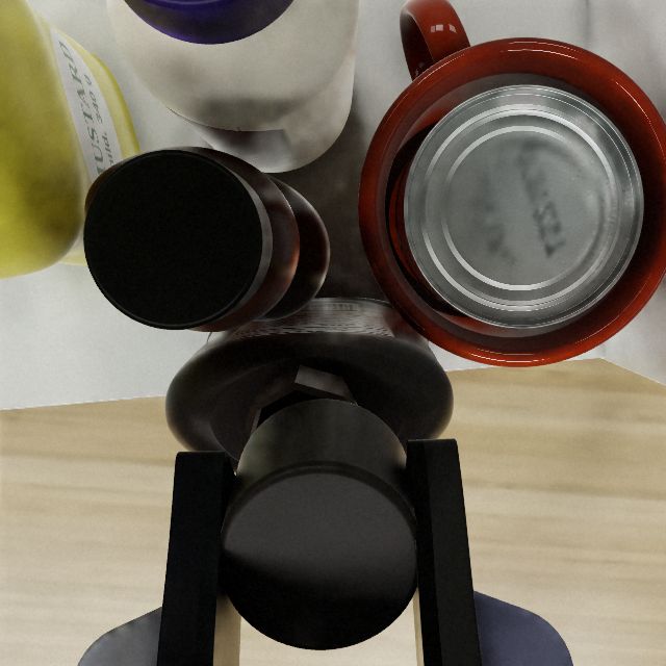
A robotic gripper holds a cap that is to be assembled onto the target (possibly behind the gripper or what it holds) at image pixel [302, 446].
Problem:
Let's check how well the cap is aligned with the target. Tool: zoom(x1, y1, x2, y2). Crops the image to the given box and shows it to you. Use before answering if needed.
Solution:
zoom(150, 310, 420, 580)
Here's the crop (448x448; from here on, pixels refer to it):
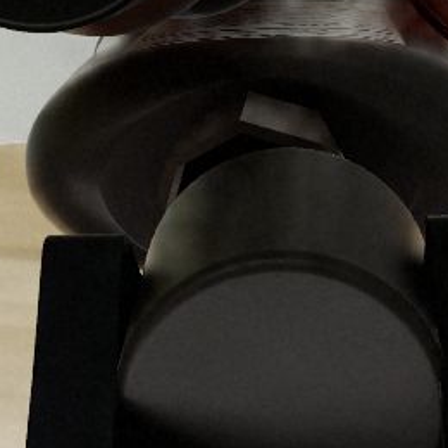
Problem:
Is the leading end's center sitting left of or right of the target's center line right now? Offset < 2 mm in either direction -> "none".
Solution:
Right
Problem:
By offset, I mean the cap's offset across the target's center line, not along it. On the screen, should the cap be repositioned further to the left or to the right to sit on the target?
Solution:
It should be repositioned further to the left.
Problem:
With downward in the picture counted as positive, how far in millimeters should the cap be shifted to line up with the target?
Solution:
-2 mm
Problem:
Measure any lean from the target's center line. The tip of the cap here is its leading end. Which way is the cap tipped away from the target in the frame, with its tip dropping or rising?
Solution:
rising
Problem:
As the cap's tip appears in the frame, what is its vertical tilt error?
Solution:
Tip tilted up
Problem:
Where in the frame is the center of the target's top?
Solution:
(253, 226)
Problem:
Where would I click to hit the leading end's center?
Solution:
(287, 285)
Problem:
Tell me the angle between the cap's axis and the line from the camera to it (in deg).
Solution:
24 deg
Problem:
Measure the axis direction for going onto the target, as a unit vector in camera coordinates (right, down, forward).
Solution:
[0.00, -0.10, 0.99]
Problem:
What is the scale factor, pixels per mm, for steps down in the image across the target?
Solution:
8.4
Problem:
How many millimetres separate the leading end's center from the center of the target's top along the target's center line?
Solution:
Hard to tell when looking along the axis: roughly 6 to 23 mm. A look from the side would settle it.
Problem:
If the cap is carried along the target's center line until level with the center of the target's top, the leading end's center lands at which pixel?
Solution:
(289, 245)
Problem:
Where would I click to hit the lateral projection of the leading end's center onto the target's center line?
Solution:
(246, 264)
